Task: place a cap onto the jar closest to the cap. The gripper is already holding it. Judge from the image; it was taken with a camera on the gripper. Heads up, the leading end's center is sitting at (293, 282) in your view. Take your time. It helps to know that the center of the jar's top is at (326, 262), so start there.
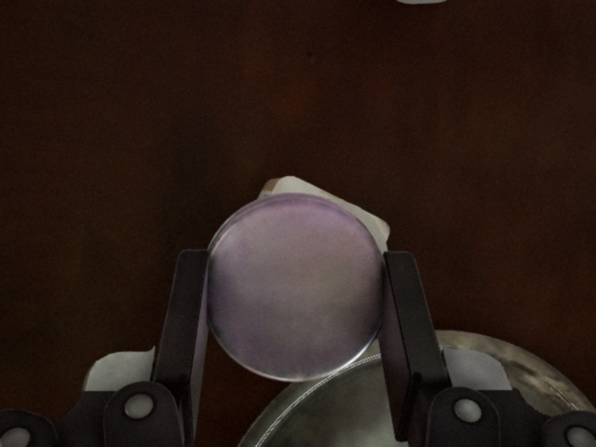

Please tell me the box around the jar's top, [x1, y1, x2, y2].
[262, 198, 388, 325]

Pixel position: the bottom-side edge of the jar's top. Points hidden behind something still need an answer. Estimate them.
(326, 325)

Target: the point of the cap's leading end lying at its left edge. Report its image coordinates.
(200, 283)

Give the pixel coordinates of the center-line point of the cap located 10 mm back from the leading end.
(296, 293)

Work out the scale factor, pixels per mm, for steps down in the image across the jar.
3.3

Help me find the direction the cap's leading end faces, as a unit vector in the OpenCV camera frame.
[-0.07, -0.14, 0.99]

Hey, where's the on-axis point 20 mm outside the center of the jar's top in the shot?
(339, 270)

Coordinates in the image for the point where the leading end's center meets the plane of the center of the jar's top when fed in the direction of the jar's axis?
(280, 265)

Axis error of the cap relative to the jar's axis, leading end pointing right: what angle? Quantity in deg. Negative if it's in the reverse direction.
3

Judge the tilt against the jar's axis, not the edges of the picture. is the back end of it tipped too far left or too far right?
left

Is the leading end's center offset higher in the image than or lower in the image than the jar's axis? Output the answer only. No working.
lower

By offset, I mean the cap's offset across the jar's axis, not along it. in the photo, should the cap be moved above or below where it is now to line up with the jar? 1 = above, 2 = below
1

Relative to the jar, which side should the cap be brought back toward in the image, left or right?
Right

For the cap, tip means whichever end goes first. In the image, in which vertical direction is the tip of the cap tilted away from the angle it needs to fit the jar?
Up

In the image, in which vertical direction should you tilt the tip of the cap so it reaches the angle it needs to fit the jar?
Down

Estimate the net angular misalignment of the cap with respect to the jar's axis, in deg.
6°
